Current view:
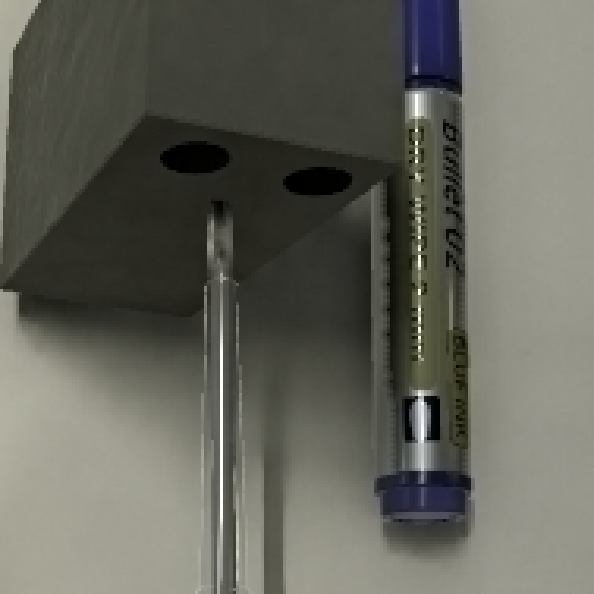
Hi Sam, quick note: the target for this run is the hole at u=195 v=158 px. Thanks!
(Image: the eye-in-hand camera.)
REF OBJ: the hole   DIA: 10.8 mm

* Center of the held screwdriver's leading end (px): (220, 201)
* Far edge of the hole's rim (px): (195, 174)
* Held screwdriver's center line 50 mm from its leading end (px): (223, 512)
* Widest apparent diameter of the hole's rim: 71 px
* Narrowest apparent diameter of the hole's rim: 32 px
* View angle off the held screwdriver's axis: 62.6 degrees
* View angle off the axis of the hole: 64.1 degrees
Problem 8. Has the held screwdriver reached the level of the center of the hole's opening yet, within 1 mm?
No
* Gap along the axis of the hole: 4.1 mm
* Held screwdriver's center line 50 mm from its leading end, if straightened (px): (213, 515)
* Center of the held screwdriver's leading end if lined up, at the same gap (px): (194, 183)
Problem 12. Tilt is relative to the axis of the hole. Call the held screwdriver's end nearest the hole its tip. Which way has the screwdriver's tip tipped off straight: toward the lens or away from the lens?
Away from the lens, by 3.5°.
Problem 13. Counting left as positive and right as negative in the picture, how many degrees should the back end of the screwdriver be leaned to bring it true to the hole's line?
1.6°
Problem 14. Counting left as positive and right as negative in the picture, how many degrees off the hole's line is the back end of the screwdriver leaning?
-1.6°
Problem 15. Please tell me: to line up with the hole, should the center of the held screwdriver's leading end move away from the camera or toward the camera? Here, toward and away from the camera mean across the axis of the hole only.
Toward
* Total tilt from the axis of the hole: 3.8 degrees
